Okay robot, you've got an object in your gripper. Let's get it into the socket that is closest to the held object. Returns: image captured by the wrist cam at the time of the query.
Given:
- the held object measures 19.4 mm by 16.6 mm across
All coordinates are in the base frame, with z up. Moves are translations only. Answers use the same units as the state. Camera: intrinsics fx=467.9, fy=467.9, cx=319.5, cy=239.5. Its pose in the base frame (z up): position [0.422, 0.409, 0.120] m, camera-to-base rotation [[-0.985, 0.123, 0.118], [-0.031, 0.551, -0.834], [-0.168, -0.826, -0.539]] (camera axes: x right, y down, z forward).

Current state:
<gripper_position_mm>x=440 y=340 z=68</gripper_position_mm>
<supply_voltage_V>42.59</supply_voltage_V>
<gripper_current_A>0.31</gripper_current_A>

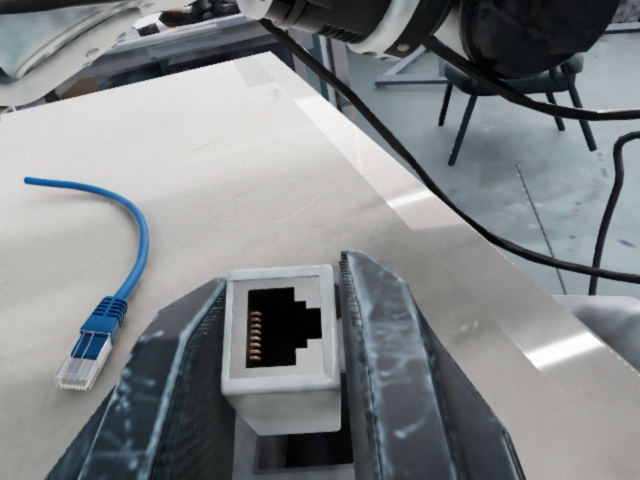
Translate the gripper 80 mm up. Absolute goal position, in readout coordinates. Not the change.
x=440 y=340 z=148

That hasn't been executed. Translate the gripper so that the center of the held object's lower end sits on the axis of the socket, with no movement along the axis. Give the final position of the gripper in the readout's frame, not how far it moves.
x=439 y=343 z=68
